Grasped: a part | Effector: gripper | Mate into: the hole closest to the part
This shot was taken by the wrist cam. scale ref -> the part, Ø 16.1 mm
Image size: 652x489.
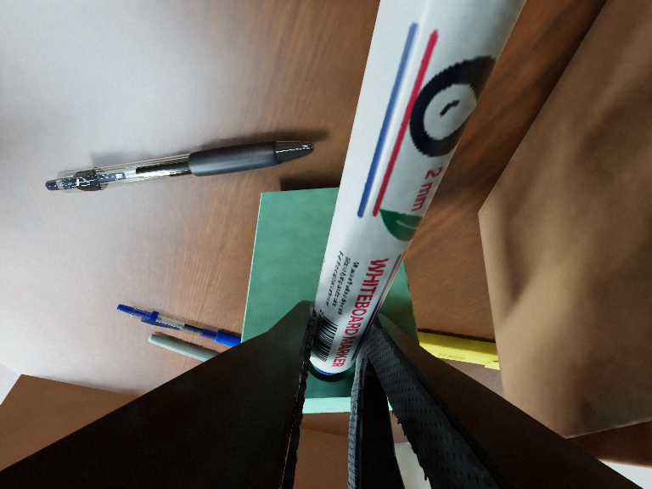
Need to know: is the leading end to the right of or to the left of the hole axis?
left
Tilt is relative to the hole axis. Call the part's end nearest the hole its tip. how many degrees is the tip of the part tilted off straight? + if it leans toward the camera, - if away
+2°
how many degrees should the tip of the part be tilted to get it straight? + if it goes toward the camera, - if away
-2°
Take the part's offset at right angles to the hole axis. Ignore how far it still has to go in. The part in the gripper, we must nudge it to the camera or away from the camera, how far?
Away from the camera, 2.1 mm.
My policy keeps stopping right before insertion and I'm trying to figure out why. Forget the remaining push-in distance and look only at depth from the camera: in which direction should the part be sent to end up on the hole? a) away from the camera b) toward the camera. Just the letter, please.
a
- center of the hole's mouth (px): (331, 352)
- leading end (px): (328, 358)
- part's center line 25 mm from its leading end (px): (341, 320)
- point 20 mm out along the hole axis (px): (326, 328)
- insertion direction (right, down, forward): [0.08, 0.60, 0.80]
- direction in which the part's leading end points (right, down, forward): [-0.14, 0.65, 0.74]
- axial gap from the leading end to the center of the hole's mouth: 1.5 mm
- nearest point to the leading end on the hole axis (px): (331, 351)
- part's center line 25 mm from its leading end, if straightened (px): (321, 326)
